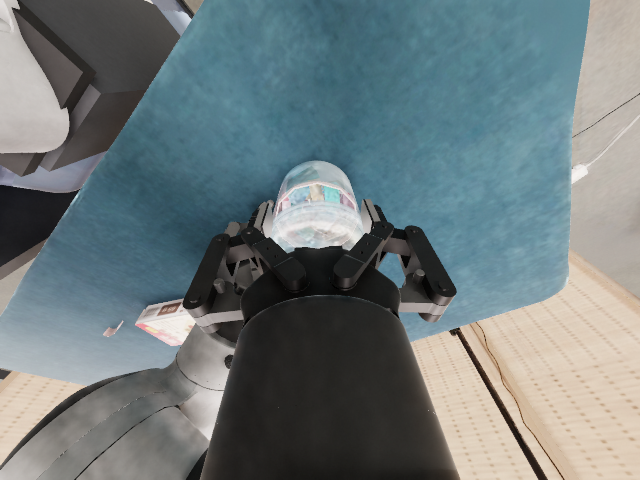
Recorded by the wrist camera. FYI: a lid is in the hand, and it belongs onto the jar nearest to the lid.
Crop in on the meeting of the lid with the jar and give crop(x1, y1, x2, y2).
crop(260, 130, 440, 310)
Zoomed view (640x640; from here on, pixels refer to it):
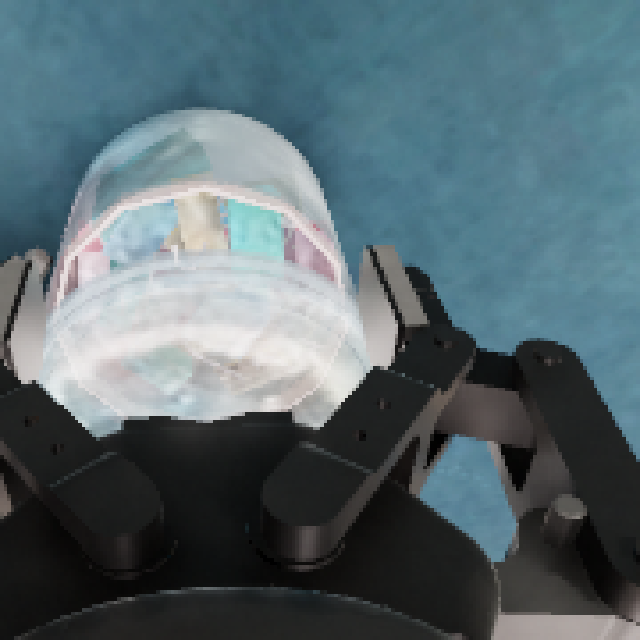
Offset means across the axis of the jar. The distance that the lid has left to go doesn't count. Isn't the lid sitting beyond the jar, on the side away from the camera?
Yes
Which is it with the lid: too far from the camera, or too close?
Too far from the camera, 4 mm.
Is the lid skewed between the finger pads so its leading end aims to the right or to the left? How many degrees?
left, 0.4°
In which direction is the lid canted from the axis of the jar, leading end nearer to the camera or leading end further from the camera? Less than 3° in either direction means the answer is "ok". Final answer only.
nearer
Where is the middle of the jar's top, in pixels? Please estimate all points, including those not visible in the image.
(201, 328)
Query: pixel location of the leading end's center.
(205, 383)
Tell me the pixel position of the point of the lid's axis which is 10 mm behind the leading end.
(206, 410)
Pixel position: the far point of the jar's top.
(203, 436)
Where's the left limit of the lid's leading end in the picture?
(32, 390)
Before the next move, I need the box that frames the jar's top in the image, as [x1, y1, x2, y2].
[55, 188, 348, 436]
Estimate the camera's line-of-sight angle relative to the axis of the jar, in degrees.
34.1°
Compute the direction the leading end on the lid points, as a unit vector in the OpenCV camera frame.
[-0.05, -0.77, 0.63]
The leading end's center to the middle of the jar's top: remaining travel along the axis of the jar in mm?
24 mm
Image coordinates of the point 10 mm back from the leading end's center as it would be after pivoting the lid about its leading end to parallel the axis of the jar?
(206, 405)
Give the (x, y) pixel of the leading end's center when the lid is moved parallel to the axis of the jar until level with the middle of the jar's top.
(204, 337)
